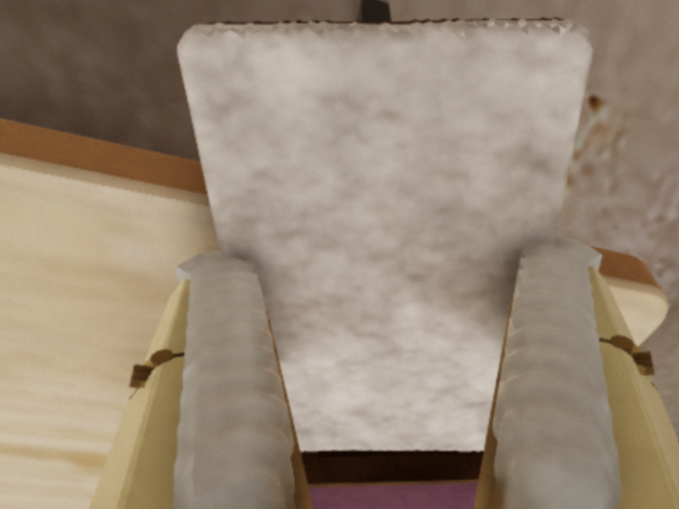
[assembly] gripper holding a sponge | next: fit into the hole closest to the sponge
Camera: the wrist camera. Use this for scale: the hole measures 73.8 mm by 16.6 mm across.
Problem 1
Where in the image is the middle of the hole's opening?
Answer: x=369, y=455
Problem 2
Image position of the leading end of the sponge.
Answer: x=389, y=437
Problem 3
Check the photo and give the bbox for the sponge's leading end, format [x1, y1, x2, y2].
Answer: [267, 419, 512, 456]
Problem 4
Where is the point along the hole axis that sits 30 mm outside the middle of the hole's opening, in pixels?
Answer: x=364, y=398
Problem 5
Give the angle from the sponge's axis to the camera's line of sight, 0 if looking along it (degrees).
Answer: 41
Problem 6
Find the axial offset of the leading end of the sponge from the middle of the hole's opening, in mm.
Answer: 4.7
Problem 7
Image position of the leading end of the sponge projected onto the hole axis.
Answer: x=369, y=447
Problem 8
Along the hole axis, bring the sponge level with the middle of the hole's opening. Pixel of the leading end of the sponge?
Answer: x=389, y=445
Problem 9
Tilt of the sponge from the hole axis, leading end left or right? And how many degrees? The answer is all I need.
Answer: 1 deg left
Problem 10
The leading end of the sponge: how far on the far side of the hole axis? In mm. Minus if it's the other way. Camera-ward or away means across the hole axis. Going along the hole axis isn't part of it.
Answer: 2.9
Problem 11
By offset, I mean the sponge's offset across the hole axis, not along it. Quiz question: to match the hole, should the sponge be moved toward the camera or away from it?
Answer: Toward it
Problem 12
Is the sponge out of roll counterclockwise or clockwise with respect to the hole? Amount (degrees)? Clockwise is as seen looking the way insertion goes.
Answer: 1 deg clockwise
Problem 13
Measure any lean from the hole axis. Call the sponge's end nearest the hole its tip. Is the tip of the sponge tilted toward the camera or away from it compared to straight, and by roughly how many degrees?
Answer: Toward the camera, 12°
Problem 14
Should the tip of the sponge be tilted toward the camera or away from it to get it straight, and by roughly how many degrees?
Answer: Away from the camera, 12°
